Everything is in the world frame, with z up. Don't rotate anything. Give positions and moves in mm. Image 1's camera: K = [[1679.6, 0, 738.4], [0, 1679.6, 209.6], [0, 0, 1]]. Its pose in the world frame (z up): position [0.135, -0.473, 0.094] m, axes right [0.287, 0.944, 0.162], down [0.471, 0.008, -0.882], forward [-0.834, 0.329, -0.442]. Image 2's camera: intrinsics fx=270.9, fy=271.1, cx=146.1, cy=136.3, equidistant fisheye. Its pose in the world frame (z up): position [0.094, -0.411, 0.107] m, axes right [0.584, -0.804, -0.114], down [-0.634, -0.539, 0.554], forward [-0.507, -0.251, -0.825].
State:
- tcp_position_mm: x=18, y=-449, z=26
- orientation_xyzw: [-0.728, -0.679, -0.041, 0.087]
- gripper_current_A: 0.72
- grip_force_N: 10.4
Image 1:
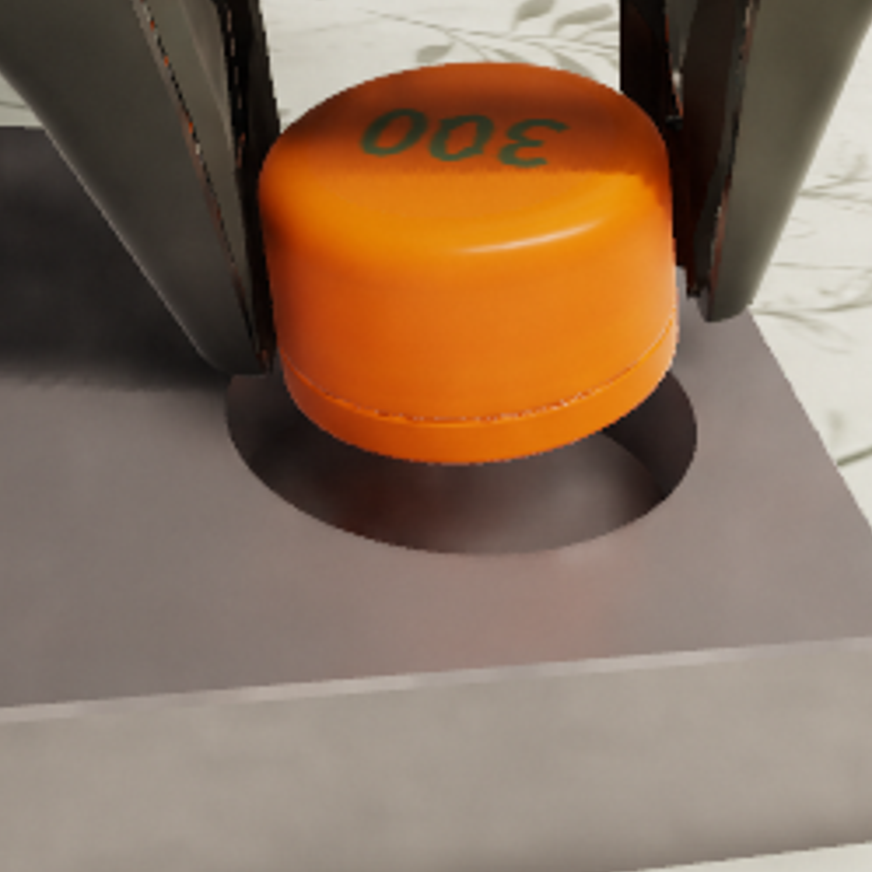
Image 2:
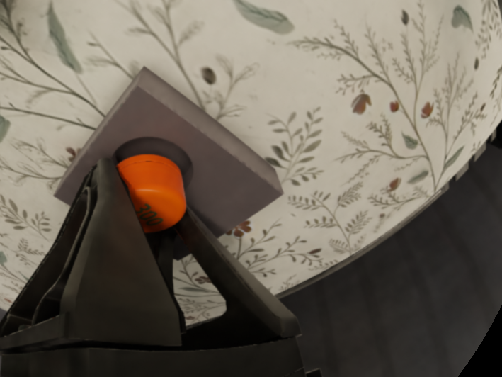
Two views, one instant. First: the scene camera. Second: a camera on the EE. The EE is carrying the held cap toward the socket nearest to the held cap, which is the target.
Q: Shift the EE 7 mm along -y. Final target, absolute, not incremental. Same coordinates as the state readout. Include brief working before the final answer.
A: Now at x=18, y=-449, z=26
Move by x=0, y=-7, z=0
x: 18 + 0 = 18
y: -449 - 7 = -456
z: 26 + 0 = 26
=> x=18, y=-456, z=26
